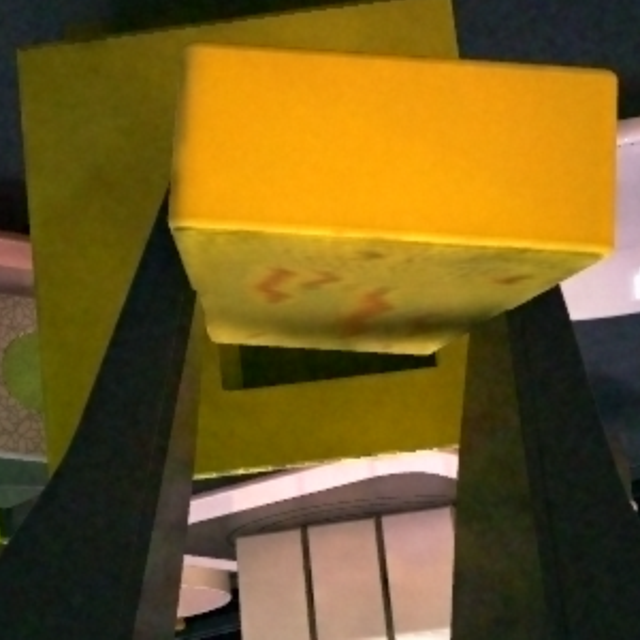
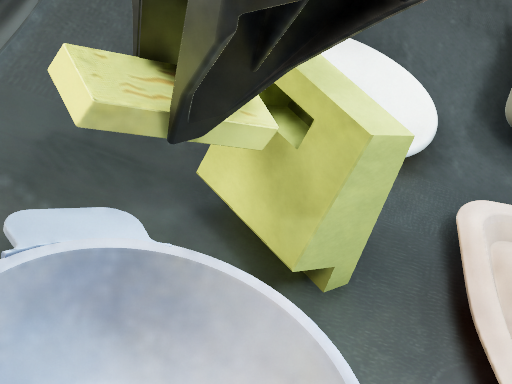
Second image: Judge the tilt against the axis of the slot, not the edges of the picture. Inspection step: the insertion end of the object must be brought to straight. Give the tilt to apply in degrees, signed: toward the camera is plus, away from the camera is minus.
-5°
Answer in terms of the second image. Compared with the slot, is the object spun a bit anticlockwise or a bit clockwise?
clockwise
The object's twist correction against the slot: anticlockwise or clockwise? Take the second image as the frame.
The twist correction is anticlockwise.
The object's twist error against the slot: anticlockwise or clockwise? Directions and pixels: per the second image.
The twist error is clockwise.
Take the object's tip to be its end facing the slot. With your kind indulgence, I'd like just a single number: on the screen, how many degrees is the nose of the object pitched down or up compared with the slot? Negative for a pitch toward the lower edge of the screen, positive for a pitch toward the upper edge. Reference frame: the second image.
-5°
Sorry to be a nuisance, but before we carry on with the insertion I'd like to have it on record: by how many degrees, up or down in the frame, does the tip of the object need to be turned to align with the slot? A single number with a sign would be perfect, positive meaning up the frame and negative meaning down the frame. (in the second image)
+5°
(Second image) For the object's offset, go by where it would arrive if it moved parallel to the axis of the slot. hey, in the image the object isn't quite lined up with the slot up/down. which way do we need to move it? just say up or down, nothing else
up
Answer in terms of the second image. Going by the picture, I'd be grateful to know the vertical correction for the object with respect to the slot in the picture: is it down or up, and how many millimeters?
Up, 1.0 mm
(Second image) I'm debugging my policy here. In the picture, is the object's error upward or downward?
Downward
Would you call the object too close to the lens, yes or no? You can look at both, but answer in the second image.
No
